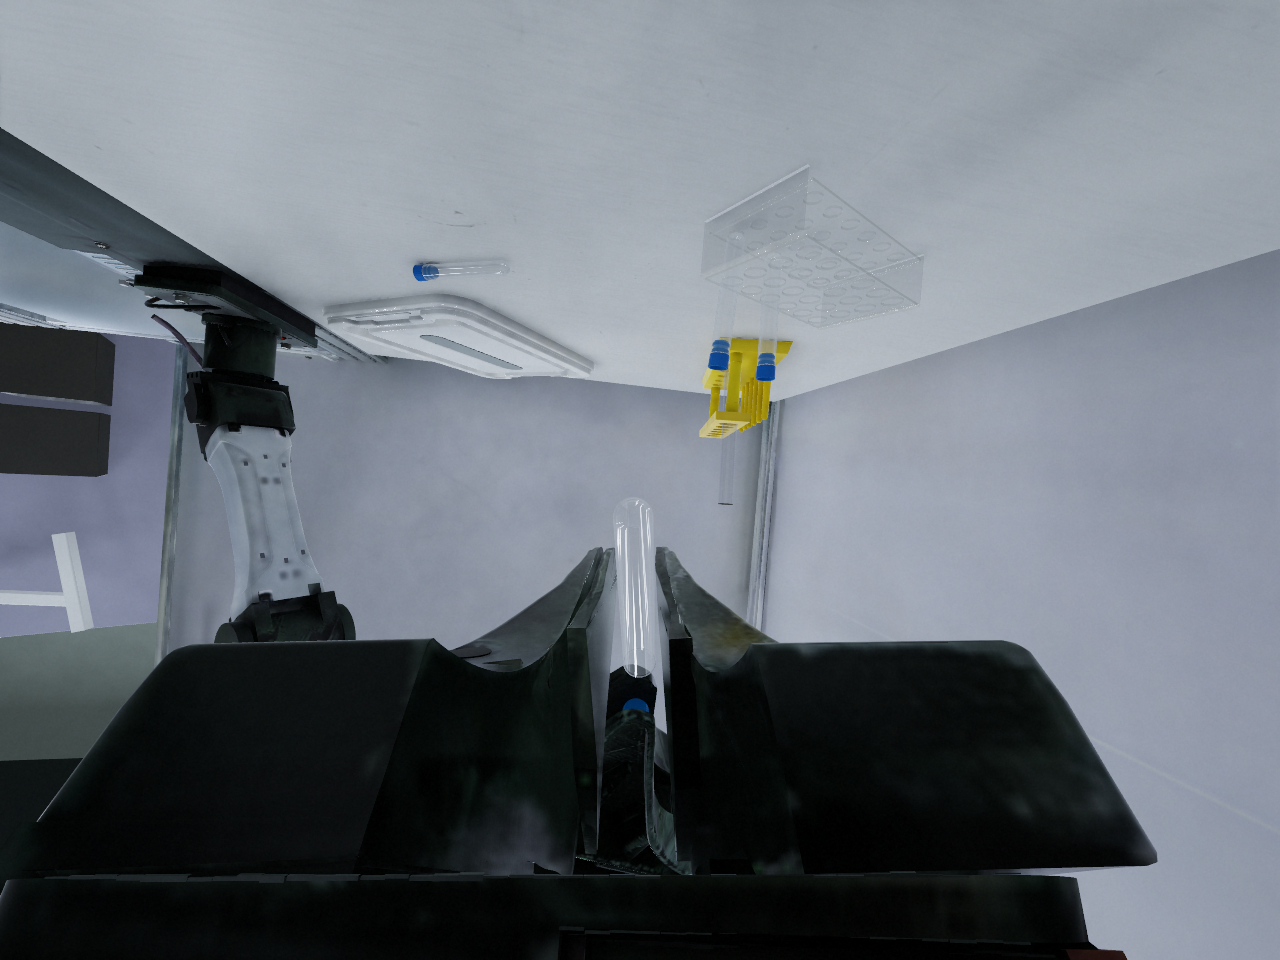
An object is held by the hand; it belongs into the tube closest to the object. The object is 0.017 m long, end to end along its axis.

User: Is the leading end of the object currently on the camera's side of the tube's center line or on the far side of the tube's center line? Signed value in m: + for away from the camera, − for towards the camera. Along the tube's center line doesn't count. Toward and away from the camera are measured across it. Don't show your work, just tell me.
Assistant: 0.000
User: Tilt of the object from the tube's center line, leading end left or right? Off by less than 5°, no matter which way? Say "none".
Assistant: none
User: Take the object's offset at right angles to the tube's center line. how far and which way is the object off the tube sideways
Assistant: 2 mm left
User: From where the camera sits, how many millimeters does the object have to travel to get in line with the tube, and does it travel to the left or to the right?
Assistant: 2 mm, to the right
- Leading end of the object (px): (635, 709)
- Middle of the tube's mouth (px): (639, 662)
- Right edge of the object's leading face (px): (648, 708)
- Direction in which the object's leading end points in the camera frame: [-0.02, -0.81, -0.59]
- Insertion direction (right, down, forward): [-0.02, -0.80, -0.59]
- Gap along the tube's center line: 0.033 m
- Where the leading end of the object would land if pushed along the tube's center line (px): (632, 663)
